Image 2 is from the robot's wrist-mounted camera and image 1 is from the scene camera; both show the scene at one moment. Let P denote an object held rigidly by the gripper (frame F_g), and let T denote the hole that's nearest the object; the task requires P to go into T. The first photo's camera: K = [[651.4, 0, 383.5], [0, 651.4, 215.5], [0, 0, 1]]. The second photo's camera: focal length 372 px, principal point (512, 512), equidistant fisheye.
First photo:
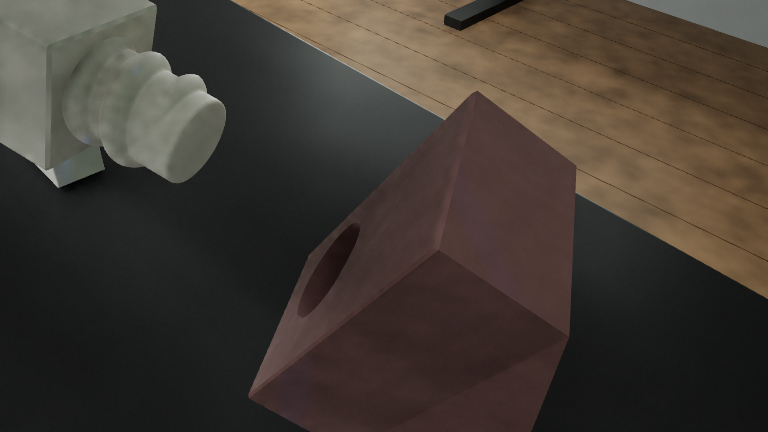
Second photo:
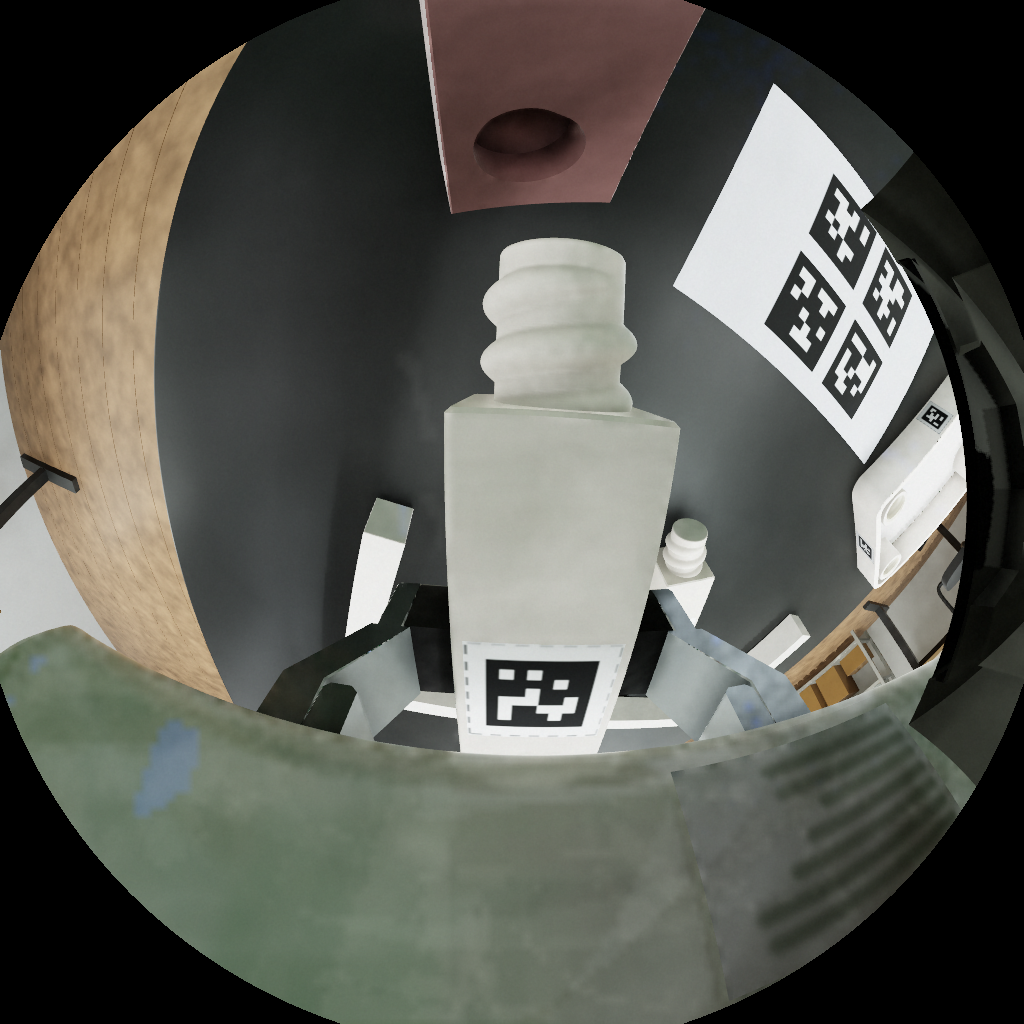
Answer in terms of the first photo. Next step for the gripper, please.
Tilt the object's tail end 21° toward the camera, pivoting on its leading end. Move the object 8.2 mm down in the image and 3.0 mm away from the camera. Then guide it straight in.
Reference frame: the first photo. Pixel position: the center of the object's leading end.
(198, 143)
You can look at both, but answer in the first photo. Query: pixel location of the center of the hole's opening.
(328, 268)
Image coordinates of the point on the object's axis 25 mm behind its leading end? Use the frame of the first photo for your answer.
(104, 87)
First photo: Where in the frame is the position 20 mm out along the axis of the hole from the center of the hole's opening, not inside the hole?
(255, 223)
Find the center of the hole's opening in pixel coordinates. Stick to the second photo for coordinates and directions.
(531, 146)
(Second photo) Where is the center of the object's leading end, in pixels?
(562, 257)
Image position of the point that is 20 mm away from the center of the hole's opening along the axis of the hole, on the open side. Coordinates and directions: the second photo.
(552, 202)
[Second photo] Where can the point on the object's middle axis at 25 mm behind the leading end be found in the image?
(555, 402)
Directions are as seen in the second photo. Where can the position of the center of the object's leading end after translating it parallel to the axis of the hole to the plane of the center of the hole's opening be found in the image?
(515, 123)
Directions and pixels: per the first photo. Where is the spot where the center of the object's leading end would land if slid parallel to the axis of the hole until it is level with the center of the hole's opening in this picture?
(350, 240)
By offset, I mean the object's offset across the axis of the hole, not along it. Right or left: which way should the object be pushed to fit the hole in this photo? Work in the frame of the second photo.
It should be pushed to the right.
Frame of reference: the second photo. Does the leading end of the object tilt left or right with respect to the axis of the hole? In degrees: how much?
right, 17°
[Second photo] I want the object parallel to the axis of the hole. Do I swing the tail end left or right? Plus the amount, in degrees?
right, 17°
